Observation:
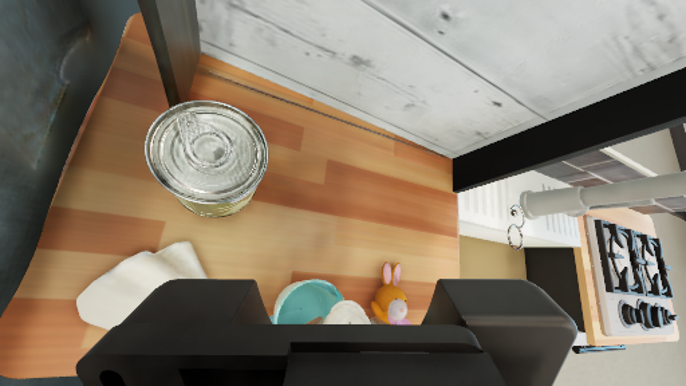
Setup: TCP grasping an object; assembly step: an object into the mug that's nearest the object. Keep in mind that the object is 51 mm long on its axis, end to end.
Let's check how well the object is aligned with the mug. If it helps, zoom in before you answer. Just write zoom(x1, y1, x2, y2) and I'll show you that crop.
zoom(210, 176, 420, 386)
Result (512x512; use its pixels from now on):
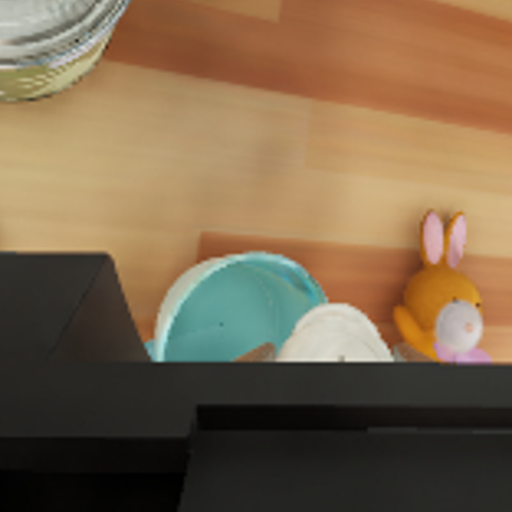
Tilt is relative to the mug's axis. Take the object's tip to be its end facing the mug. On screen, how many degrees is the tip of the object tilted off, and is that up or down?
7°, down
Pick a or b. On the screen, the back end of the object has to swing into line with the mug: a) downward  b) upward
a
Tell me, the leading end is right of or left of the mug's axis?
Right
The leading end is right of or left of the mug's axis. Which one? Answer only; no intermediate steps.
Right
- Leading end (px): (334, 354)
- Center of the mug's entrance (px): (252, 350)
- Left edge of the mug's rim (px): (162, 361)
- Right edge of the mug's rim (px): (331, 340)
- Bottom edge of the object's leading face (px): (334, 409)
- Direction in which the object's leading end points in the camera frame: [0.02, 0.34, 0.94]
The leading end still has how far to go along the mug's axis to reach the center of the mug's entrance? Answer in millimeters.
Unclear from this far: probably 7 to 29 mm. A closer look would settle it.
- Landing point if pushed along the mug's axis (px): (315, 342)
